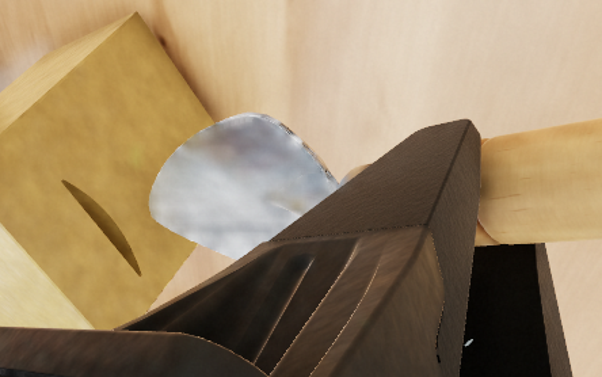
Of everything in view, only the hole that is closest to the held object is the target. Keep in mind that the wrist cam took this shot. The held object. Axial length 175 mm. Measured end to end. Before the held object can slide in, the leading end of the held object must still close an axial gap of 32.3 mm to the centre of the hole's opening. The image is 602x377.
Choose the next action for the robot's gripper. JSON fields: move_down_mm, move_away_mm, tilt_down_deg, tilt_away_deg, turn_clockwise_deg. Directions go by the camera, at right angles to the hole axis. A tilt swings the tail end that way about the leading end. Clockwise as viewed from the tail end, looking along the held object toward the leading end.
{"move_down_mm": 0.5, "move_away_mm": 7.2, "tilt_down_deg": -1, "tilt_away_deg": 6, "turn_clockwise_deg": 0}
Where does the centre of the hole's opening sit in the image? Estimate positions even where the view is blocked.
(107, 225)
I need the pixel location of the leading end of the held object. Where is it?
(153, 216)
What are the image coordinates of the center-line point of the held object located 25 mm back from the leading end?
(207, 210)
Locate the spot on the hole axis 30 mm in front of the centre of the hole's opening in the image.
(169, 216)
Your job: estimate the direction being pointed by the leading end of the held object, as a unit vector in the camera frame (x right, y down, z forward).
[-0.62, 0.08, 0.78]
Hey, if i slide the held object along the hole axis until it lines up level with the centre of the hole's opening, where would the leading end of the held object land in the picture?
(86, 226)
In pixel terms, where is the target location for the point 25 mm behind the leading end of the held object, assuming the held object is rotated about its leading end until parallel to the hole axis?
(216, 207)
